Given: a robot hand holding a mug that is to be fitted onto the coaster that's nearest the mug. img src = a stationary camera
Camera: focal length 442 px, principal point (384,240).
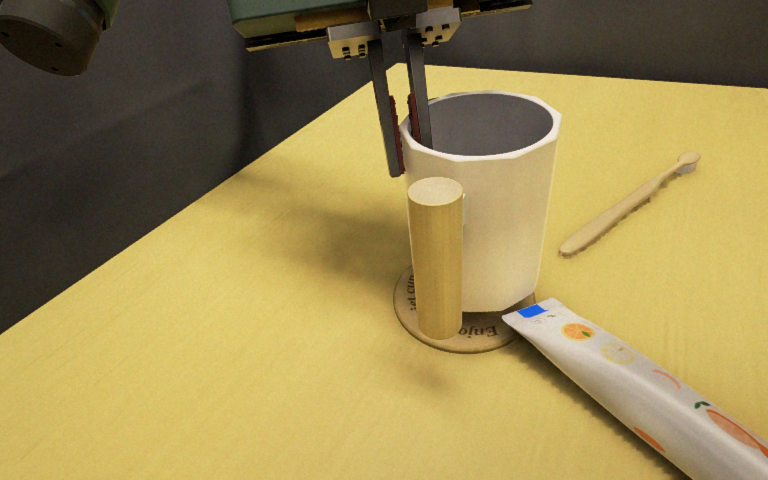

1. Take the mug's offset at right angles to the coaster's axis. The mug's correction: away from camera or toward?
Toward the camera.

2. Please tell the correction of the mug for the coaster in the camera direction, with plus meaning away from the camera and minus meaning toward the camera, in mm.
-2 mm

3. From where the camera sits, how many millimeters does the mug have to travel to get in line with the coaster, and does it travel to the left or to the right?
8 mm, to the left

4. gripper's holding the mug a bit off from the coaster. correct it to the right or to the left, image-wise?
to the left
